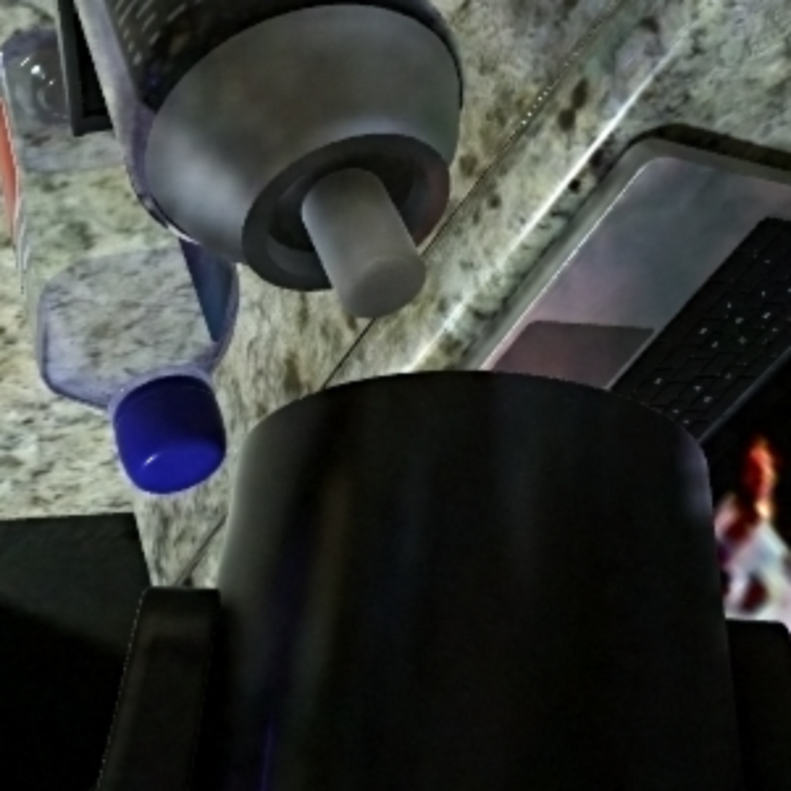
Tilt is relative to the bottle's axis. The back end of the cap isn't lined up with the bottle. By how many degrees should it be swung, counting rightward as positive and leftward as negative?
+26°
